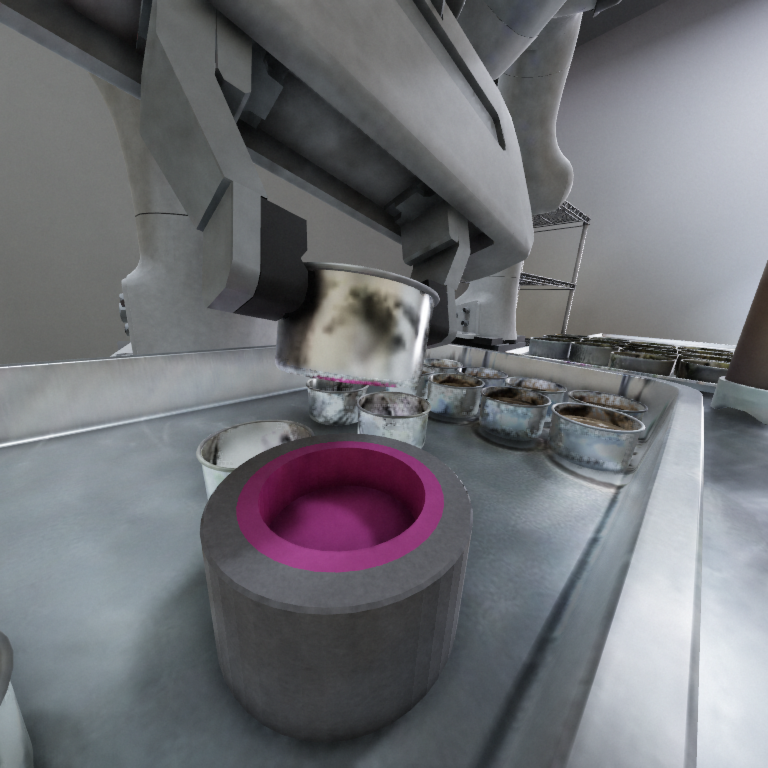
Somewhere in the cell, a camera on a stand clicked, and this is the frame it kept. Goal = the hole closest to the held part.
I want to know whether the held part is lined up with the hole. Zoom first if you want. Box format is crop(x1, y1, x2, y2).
crop(160, 260, 620, 720)
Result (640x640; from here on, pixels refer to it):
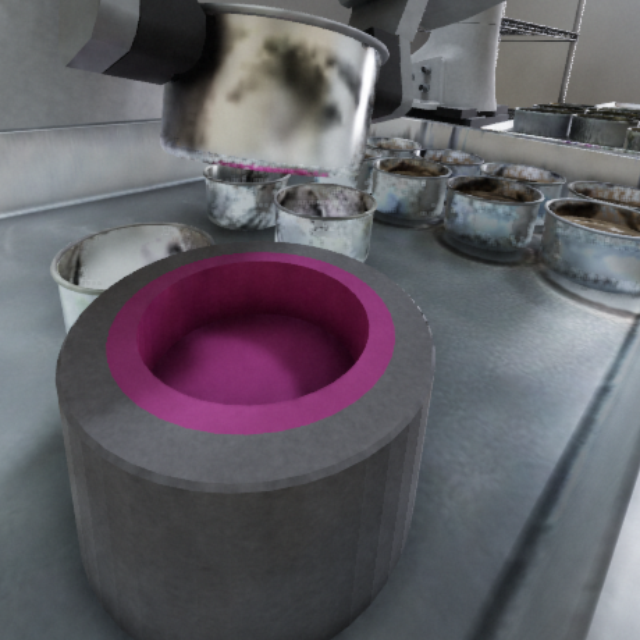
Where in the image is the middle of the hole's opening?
(257, 314)
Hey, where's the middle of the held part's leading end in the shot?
(263, 163)
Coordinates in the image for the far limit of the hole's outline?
(258, 260)
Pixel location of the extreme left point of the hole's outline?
(140, 317)
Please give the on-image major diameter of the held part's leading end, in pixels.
202 px
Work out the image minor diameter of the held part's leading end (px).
14 px
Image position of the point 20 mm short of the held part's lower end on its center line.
(275, 62)
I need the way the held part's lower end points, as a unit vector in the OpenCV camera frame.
[-0.13, 0.99, 0.08]
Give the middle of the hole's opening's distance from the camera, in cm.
8.3 cm
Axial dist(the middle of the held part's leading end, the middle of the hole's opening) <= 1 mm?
No
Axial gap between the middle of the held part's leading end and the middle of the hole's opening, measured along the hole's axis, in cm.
2.64 cm
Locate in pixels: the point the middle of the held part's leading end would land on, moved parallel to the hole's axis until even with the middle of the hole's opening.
(261, 281)
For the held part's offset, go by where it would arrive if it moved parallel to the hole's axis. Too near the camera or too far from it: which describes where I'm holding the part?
Too far from it.
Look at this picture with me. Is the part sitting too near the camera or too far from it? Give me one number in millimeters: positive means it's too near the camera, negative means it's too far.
-11.7 mm
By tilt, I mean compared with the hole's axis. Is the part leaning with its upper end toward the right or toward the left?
Its upper end is leaning toward the right.
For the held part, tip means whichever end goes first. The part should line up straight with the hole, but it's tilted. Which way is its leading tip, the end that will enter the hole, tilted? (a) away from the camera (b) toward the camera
b
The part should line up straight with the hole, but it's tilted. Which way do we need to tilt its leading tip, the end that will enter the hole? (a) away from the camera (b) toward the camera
a
